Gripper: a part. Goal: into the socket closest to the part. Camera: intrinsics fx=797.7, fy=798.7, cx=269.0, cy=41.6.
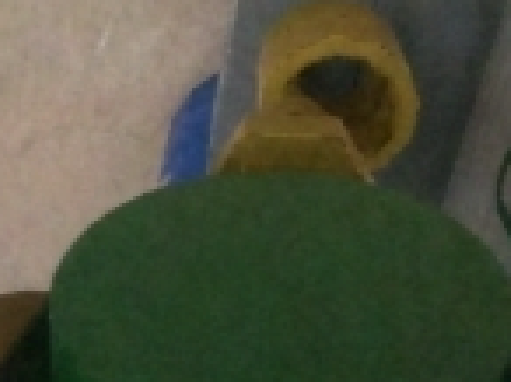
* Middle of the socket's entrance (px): [339, 111]
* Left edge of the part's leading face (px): [253, 135]
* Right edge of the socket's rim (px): [398, 102]
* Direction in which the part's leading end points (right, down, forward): [0.05, -0.29, 0.95]
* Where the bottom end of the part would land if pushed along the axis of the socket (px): [292, 120]
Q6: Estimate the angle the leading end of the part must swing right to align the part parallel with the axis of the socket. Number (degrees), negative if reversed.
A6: -3
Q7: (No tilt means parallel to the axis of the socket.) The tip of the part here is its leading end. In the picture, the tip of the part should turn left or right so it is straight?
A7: left
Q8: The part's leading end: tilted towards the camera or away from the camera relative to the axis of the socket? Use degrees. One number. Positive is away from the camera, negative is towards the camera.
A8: 6
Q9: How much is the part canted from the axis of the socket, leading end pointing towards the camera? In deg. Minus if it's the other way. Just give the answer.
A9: -6
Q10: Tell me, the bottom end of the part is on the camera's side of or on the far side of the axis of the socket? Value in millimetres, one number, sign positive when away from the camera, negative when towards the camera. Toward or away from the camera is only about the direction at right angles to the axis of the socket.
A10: 1
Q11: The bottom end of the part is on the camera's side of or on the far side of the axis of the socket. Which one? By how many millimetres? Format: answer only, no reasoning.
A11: Far side, 1 mm
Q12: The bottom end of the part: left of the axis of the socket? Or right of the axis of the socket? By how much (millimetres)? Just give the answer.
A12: Left, 9 mm
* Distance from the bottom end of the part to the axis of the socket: 9 mm
